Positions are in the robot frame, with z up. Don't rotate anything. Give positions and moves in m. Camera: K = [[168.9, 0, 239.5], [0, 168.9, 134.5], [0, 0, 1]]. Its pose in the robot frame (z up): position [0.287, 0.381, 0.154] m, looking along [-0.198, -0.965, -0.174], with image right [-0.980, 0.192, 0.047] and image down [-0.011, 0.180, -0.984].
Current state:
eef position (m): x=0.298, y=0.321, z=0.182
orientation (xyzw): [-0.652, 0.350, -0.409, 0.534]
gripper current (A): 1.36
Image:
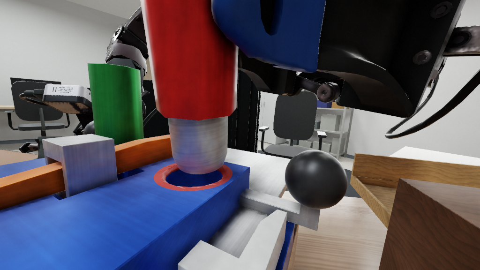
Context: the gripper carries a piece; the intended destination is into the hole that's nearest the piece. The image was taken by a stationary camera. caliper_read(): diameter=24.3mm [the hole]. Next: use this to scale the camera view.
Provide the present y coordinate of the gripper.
0.321

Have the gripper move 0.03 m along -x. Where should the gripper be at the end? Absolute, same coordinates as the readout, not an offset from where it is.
x=0.268, y=0.321, z=0.182

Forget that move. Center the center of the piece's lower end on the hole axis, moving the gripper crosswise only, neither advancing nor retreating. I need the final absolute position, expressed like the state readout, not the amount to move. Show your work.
Now at x=0.298, y=0.321, z=0.182
Move by x=0.003, y=0.000, z=0.000
x: 0.298 + 0.003 = 0.301
y: 0.321 + 0.000 = 0.321
z: 0.182 + 0.000 = 0.182
Answer: x=0.301, y=0.321, z=0.182
